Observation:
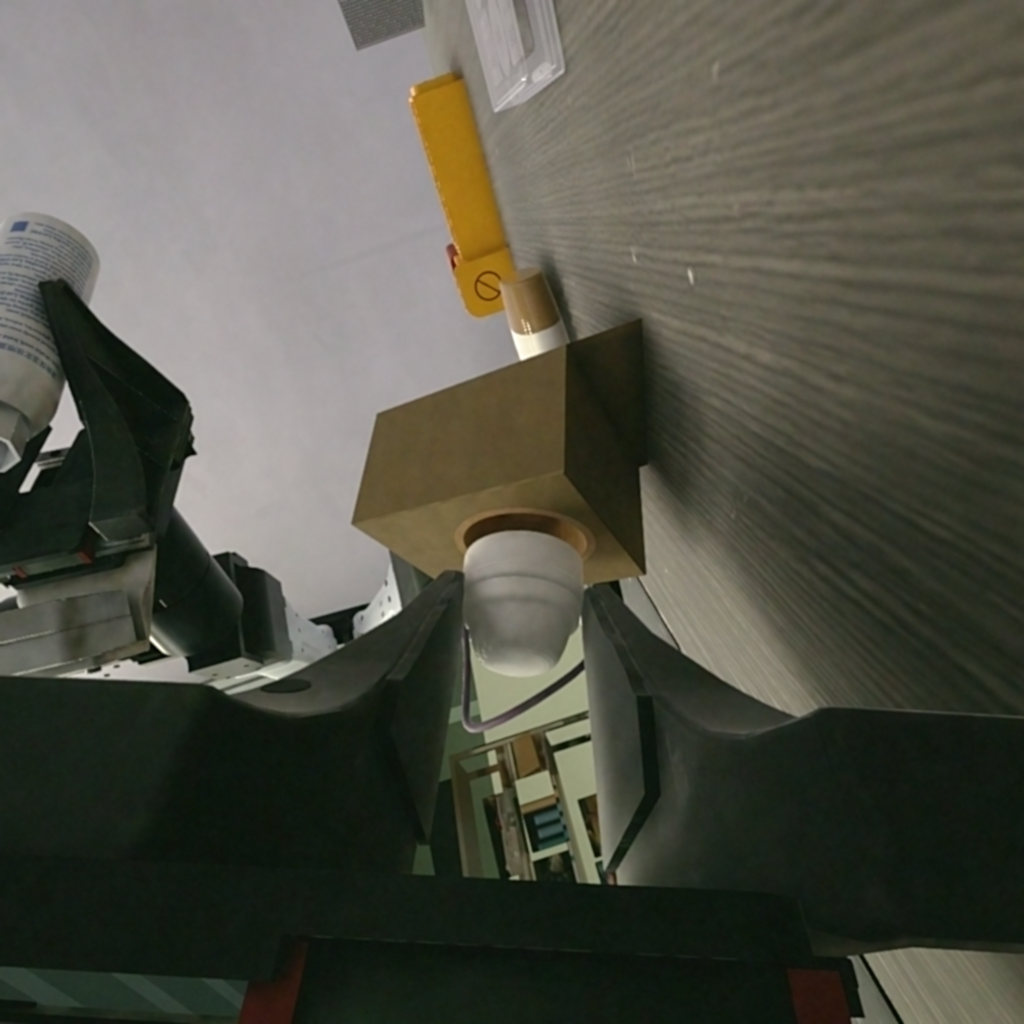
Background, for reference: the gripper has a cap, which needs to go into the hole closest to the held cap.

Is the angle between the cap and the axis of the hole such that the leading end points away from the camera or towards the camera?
away
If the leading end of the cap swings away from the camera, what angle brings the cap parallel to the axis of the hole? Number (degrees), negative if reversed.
-7
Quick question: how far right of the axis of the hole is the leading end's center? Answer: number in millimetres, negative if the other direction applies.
0.0
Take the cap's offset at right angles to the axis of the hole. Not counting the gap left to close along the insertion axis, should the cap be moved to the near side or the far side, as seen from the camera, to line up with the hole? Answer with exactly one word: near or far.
far
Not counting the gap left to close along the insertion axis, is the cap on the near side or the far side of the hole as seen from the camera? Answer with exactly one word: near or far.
near
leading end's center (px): (523, 564)
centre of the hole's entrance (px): (524, 544)
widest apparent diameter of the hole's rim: 124 px
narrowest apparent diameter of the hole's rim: 57 px
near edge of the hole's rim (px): (526, 512)
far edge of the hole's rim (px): (523, 569)
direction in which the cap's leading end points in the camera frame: [0.07, -0.79, 0.60]
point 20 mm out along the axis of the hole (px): (521, 607)
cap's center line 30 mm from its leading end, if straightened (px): (518, 669)
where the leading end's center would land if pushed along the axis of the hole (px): (524, 538)
